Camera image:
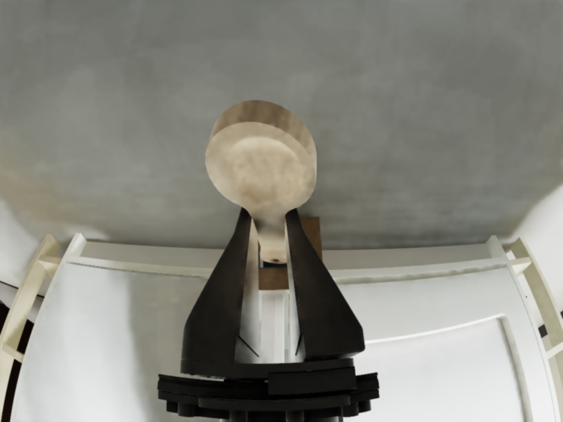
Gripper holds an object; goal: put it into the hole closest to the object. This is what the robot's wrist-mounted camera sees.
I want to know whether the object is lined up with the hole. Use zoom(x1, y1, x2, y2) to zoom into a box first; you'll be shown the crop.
zoom(210, 190, 310, 290)
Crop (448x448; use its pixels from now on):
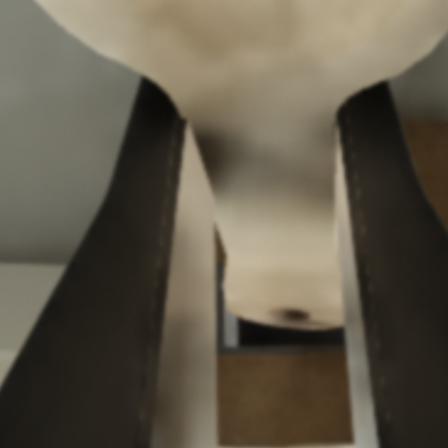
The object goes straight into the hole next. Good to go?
No. Twist the object 6 deg counterclockwise, as seen from its back end. Then guide it straight in.
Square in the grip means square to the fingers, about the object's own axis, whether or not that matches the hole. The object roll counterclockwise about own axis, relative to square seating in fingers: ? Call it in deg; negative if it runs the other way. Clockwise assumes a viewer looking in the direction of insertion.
-7
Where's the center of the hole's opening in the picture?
(299,307)
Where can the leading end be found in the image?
(294,305)
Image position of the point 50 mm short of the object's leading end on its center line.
(279,216)
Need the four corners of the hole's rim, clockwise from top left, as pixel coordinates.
(224,271), (372,267), (375,343), (224,346)
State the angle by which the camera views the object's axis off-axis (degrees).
14 deg
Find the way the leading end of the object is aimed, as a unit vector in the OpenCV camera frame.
[0.02, 0.41, 0.91]
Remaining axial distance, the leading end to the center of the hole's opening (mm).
Unclear when looking along the axis: probably 0 to 22 mm. A look from the side would settle it.
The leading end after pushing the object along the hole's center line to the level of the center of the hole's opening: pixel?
(295,311)
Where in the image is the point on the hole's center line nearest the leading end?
(298,301)
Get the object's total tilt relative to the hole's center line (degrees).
1 deg
